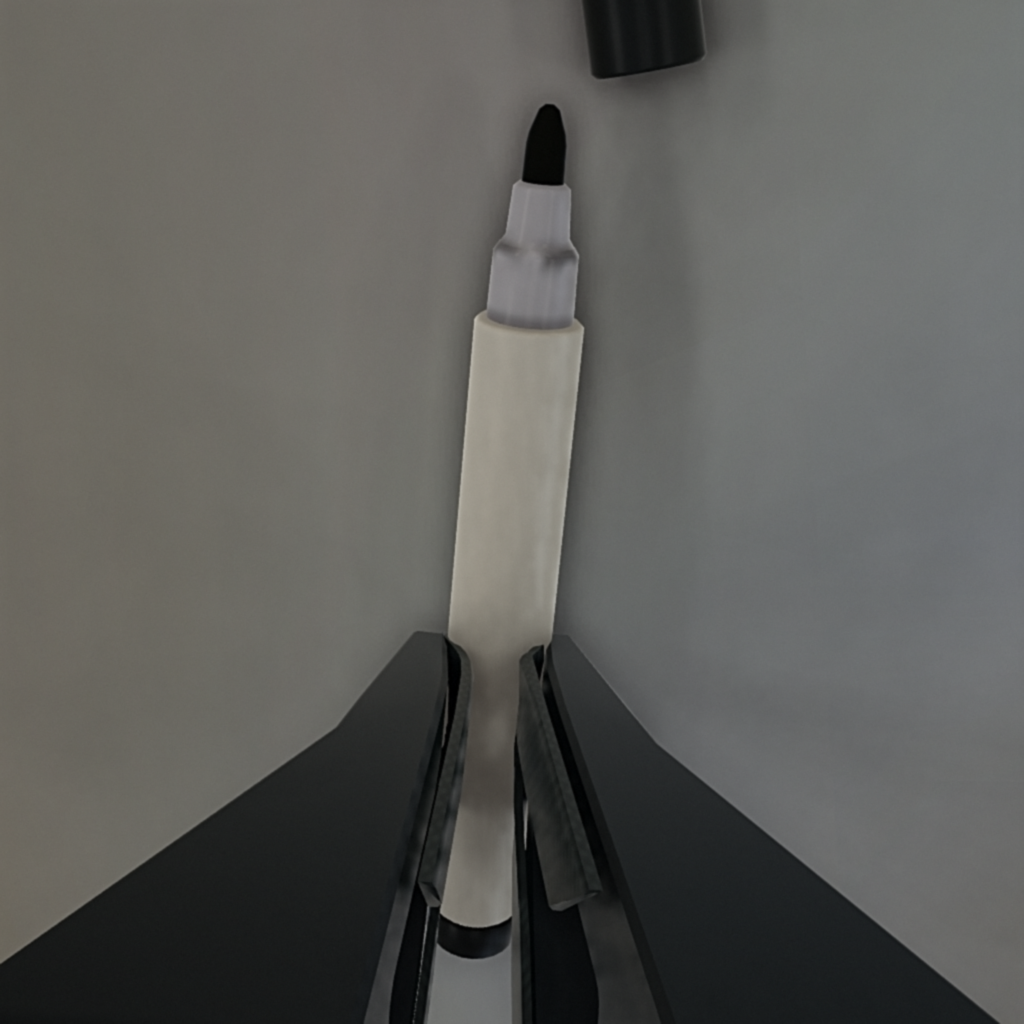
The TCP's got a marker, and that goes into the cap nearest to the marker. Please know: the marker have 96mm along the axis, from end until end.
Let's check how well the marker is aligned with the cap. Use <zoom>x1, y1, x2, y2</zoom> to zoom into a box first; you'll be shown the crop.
<zoom>200, 0, 730, 530</zoom>
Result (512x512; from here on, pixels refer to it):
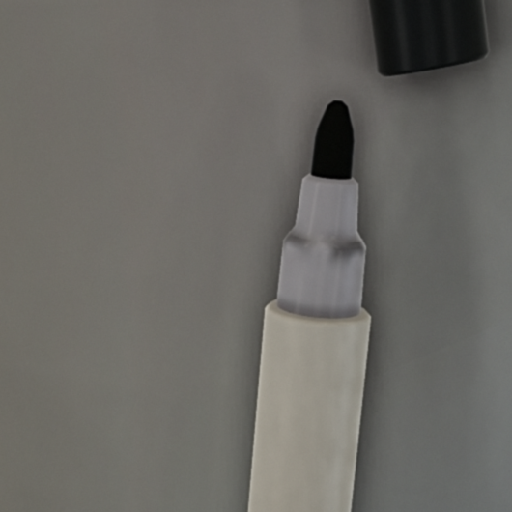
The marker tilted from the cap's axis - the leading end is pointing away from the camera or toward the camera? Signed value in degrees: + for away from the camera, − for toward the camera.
0
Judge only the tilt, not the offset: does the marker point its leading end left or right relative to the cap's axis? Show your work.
Leading end at [338, 100]
30 mm back along its center line: [309, 401]
If it were straight, that would be at [385, 400]
The difference has a component of 74.5 px left
At about 9.58 px/mm, that's 74.5 / 9.58 = 7.8 mm
Its tail end leans asin(7.8 / 30) = 15° that way, so its leading end points right
Answer: right
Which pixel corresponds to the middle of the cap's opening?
[433, 66]
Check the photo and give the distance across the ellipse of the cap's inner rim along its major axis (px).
94
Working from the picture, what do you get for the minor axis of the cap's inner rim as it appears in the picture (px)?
4
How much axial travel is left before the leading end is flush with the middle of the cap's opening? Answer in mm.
1.3 mm
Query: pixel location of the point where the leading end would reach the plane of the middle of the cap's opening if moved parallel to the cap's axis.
[335, 85]
